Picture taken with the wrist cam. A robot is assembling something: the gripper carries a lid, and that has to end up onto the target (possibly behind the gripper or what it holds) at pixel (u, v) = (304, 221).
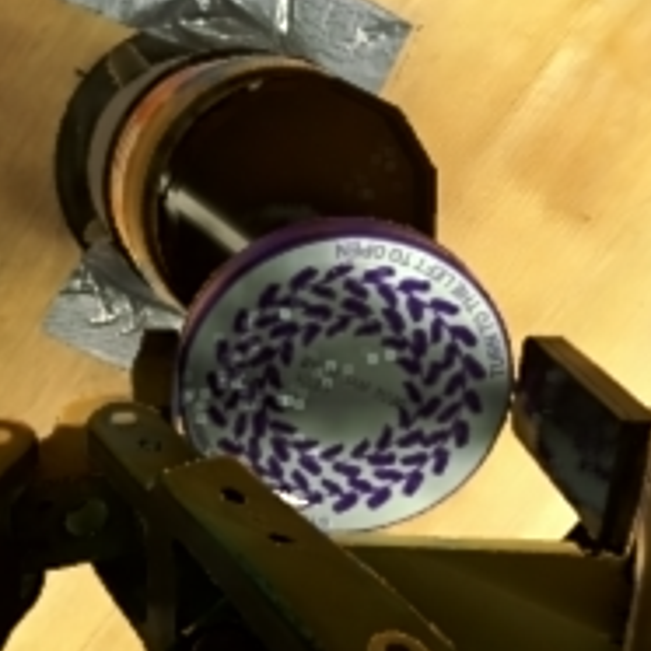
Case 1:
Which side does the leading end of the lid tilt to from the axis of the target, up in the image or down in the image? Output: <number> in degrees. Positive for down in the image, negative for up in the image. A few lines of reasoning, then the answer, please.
Leading end at (335, 374)
10 mm back along its center line: (344, 395)
If it were straight, that would be at (352, 391)
The difference has a component of 3.5 px down in the image
At about 4.85 px/mm, that's 3.5 / 4.85 = 0.7 mm
Its tail end leans asin(0.7 / 10) = 4° that way, so its leading end points up in the image
So: -4
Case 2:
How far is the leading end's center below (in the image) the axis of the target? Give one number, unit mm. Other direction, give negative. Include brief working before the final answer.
Leading end at (335, 374), target at (304, 221)
Gap along the axis ≈ 13.9 mm
Pushed straight on, it lands at (313, 353)
Its miss has a component of 132.8 px down in the image
Scale that way ≈ 4.45 px/mm
Offset = 132.8 / 4.45 = 29.8 mm
So: 29.8
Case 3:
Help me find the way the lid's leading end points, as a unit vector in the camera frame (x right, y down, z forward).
[0.07, -0.31, 0.95]
